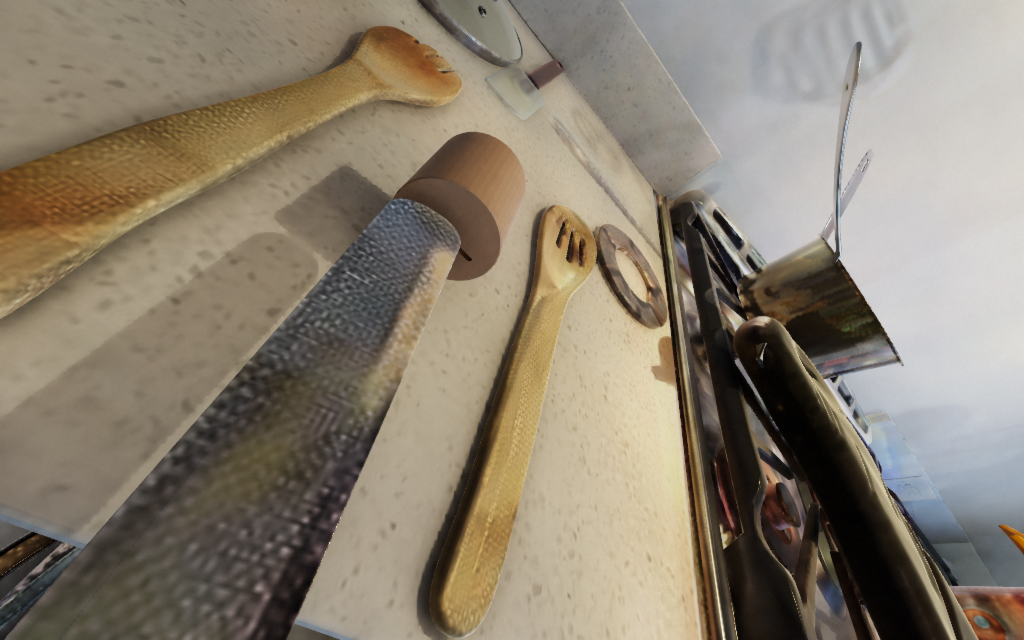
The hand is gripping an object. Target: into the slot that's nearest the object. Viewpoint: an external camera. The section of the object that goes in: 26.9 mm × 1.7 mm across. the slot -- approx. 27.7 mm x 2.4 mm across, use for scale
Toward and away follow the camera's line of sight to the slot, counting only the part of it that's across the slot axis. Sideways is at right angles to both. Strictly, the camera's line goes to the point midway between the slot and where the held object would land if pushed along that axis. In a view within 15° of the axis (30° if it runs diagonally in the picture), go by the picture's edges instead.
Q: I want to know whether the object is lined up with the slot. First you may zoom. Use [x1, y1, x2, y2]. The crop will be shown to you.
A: [220, 90, 560, 430]
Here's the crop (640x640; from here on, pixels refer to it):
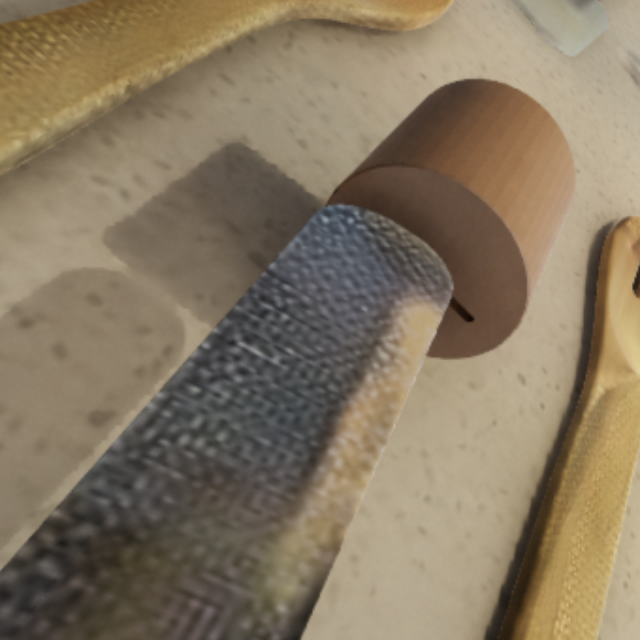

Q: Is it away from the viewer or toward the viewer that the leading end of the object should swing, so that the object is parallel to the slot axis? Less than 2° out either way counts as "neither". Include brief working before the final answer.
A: If it were straight, the object would be seen about 37° from end-on
It's seen about 32° from end-on
Its tail end leans 37 - 32 = 5° toward the viewer, so its leading end points away from the viewer
Answer: toward

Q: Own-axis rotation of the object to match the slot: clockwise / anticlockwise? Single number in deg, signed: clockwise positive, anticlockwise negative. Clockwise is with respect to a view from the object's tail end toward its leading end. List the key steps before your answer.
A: Across its leading end, its midline runs from [363, 205] to [435, 249]
Matched to the slot, that would run from [369, 197] to [429, 256]
So it's rolled about 16° anticlockwise
Answer: 16

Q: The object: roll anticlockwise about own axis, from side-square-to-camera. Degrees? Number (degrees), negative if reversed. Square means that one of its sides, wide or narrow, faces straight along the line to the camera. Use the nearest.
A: 1

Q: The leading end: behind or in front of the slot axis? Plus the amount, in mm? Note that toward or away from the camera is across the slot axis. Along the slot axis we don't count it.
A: in front, 7.9 mm

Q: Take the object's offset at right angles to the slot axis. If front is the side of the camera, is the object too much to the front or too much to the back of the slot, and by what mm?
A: Too much to the front, 7.9 mm.

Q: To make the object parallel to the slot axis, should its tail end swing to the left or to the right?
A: left

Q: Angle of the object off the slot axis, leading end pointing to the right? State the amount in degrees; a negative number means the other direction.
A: -4
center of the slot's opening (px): [423, 272]
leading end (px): [400, 228]
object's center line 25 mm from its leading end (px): [358, 301]
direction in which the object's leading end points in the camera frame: [0.11, -0.68, 0.72]
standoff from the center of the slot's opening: 3.4 mm
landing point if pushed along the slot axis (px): [407, 219]
